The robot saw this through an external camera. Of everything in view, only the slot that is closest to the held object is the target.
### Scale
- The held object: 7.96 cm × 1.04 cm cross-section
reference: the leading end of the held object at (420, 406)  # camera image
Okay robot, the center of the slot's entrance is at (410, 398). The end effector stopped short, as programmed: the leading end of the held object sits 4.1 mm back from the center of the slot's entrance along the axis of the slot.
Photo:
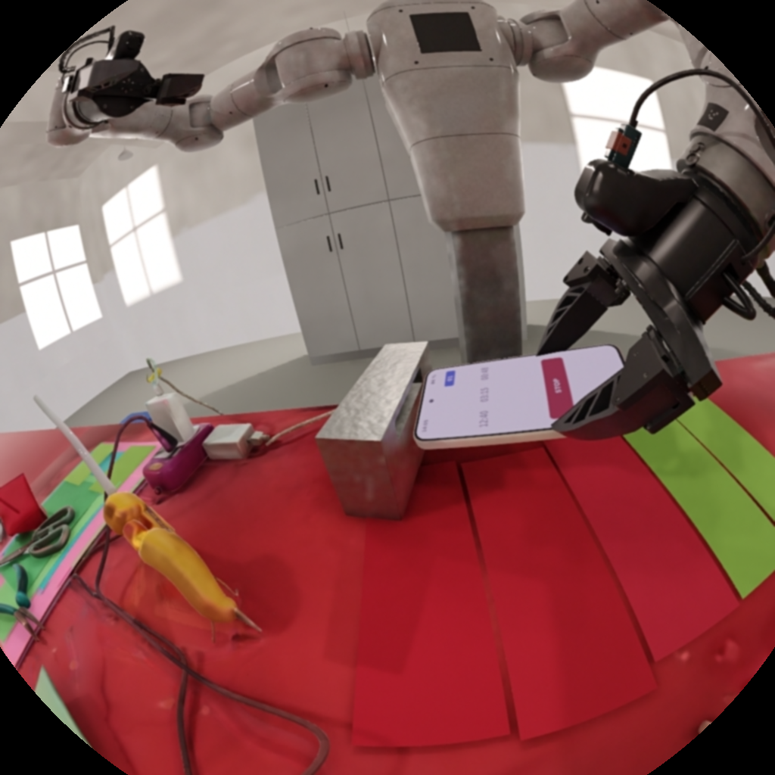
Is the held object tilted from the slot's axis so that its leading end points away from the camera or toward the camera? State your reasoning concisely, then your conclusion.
If it were straight, the held object would be seen about 76° from end-on
It's seen about 70° from end-on
Its rear end leans 76 - 70 = 6° toward the camera, so its leading end points away from the camera
=> Away

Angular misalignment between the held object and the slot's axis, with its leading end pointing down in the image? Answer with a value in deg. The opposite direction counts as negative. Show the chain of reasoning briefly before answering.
Leading end at (420, 406)
50 mm back along its center line: (482, 399)
If it were straight, that would be at (483, 405)
The difference has a component of 6.1 px up in the image
At about 1.31 px/mm, that's 6.1 / 1.31 = 4.7 mm
Its rear end leans asin(4.7 / 50) = 5° that way, so its leading end points down in the image
=> 5

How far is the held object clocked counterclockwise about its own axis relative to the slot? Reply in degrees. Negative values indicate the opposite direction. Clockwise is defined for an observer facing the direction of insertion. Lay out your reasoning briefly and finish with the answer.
Across its leading end, its midline runs from (413, 441) to (426, 377)
Matched to the slot, that would run from (409, 432) to (429, 385)
So it's rolled about 16° counterclockwise
=> 16
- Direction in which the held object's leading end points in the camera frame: [-0.90, 0.12, 0.42]
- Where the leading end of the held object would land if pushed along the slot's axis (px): (415, 406)
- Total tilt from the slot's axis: 8°
